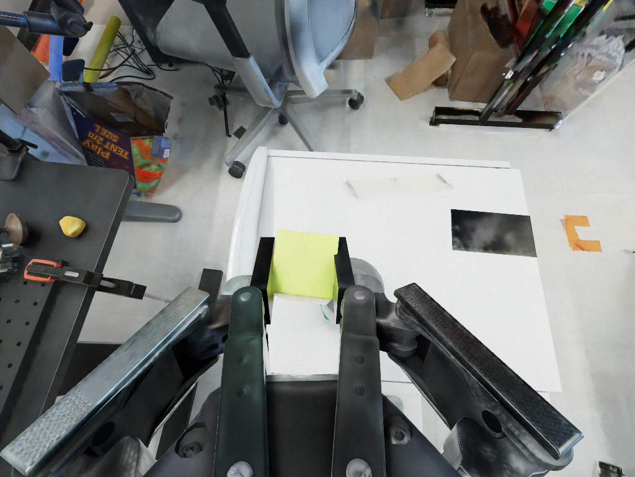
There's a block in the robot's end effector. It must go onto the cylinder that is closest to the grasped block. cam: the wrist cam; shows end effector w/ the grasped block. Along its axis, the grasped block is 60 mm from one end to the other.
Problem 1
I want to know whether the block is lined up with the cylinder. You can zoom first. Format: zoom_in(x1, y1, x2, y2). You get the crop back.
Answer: zoom_in(170, 200, 440, 470)
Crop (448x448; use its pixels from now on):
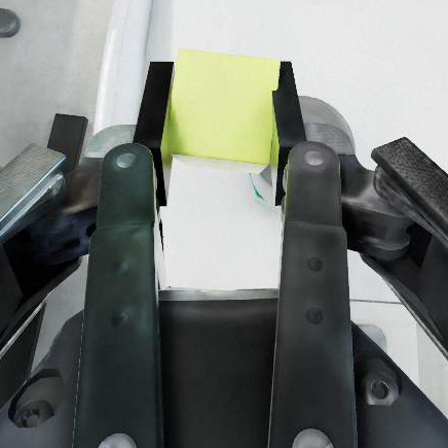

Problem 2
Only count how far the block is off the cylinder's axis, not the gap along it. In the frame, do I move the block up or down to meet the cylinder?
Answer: down

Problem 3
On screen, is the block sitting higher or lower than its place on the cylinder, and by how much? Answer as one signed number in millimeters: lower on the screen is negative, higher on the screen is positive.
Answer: +4 mm

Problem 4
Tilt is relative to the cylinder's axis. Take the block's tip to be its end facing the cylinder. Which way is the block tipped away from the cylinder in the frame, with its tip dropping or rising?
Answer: rising

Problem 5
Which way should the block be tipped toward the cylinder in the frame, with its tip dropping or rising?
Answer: dropping

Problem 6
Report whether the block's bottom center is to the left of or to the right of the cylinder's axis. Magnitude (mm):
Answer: Left, 31 mm

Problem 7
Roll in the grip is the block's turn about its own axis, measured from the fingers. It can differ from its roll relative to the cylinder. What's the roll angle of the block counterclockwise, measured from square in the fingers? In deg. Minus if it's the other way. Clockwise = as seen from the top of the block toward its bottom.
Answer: -7
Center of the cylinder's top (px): (302, 147)
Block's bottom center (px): (227, 131)
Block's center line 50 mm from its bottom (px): (223, 110)
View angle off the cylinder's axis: 12 degrees
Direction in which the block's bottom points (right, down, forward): [-0.01, 0.25, 0.97]

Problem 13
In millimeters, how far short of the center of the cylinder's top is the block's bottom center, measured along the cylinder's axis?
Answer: Hard to tell from nearly end-on: roughly 6 to 29 mm. A side view would help.
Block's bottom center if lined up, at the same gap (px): (306, 140)
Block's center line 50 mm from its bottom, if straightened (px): (221, 94)
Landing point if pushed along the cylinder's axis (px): (228, 139)
